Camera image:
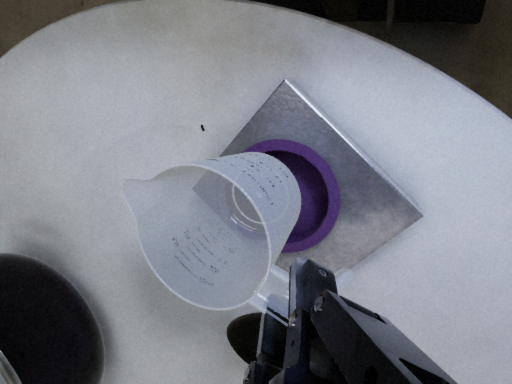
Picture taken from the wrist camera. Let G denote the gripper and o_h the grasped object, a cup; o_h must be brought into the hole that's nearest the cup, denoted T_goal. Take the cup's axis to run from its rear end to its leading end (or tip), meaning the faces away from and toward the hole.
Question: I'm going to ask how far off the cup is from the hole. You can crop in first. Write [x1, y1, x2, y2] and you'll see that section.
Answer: [140, 80, 350, 290]
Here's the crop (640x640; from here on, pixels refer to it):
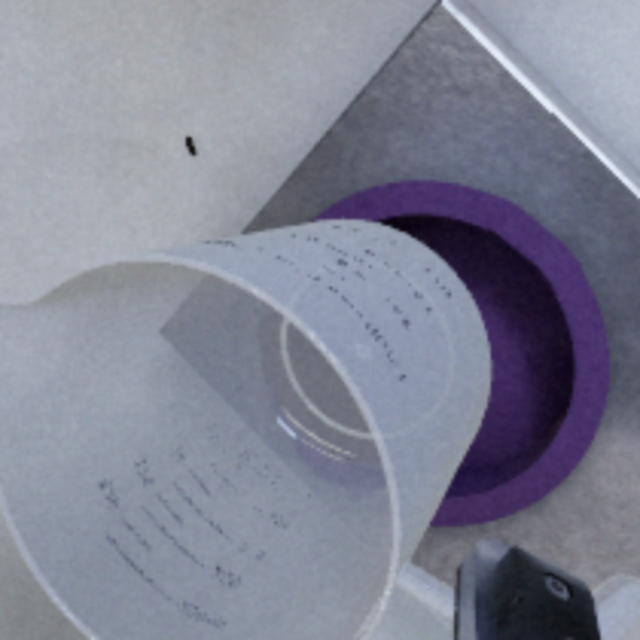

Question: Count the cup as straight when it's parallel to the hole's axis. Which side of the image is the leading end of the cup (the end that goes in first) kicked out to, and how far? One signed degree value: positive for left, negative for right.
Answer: -4°

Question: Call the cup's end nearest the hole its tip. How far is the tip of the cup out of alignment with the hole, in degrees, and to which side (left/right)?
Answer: 4 degrees, right

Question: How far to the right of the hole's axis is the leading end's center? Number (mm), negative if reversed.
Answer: -14

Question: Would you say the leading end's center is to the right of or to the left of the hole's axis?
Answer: Left

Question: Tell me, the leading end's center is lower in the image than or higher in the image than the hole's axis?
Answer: Higher

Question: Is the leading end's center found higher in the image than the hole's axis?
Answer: Yes
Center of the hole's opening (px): (424, 362)
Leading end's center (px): (365, 350)
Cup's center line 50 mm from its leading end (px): (271, 419)
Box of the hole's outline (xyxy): [288, 214, 574, 497]
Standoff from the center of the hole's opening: 6 mm
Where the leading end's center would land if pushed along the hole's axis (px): (372, 344)
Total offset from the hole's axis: 14 mm
